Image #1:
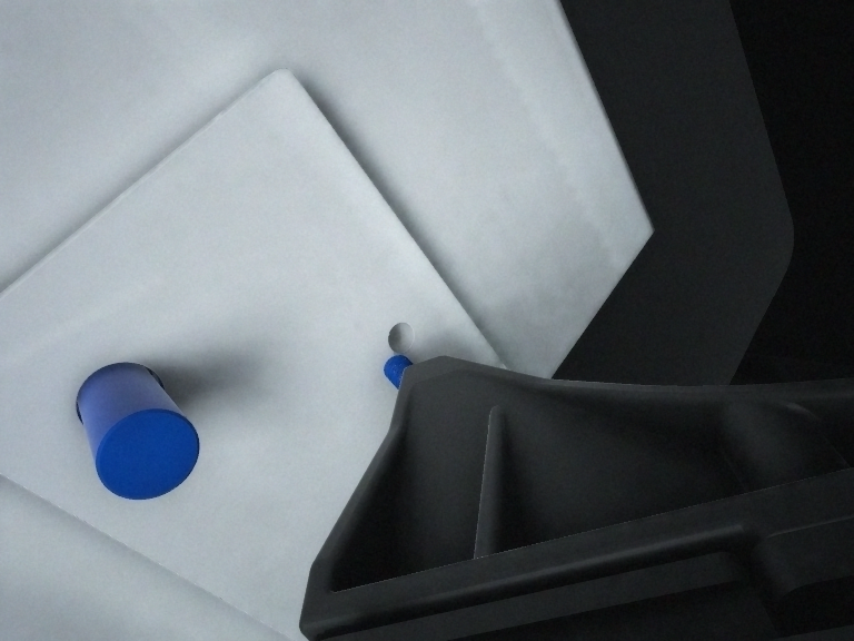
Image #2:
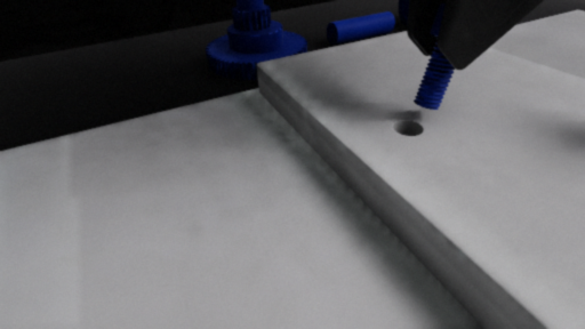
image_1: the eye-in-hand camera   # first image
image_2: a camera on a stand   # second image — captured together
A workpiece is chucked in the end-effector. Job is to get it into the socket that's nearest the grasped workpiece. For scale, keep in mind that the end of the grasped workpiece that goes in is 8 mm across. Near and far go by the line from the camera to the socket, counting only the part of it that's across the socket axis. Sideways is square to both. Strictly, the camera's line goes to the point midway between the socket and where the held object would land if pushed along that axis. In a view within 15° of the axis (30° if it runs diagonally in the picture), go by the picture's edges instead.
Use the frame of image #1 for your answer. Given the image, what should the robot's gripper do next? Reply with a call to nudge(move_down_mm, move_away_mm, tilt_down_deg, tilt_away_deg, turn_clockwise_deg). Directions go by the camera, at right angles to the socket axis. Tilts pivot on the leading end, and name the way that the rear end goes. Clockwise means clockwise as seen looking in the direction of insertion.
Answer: nudge(-8.5, 1.6, -14, 3, 0)
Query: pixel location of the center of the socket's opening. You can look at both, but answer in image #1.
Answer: (401, 337)
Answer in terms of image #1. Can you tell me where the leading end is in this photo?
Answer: (396, 366)
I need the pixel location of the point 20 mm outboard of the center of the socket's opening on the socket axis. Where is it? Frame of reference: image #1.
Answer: (442, 350)
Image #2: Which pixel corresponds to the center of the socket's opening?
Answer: (407, 127)
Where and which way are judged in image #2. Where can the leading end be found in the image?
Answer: (425, 105)
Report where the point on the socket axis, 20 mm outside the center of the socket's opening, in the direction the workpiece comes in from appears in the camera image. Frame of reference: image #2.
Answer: (423, 65)
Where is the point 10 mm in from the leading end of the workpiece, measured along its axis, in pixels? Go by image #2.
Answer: (438, 74)
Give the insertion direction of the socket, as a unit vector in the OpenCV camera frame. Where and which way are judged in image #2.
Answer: [0.03, 0.77, 0.64]
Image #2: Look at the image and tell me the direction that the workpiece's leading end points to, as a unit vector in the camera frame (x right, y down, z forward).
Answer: [-0.16, 0.86, 0.49]
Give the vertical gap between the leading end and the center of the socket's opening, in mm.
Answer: 4.5
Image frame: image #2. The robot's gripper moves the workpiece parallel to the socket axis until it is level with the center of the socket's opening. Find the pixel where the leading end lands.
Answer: (422, 117)
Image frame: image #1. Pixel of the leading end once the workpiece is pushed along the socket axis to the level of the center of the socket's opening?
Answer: (388, 363)
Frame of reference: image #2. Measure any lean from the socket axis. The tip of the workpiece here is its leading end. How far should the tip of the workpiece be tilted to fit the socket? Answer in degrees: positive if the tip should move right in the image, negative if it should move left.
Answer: +5.8°
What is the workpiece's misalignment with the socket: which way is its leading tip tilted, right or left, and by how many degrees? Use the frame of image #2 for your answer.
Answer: Left, 5.8 degrees
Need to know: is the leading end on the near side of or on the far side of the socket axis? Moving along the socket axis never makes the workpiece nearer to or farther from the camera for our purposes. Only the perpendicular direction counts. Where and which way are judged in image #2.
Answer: Far side
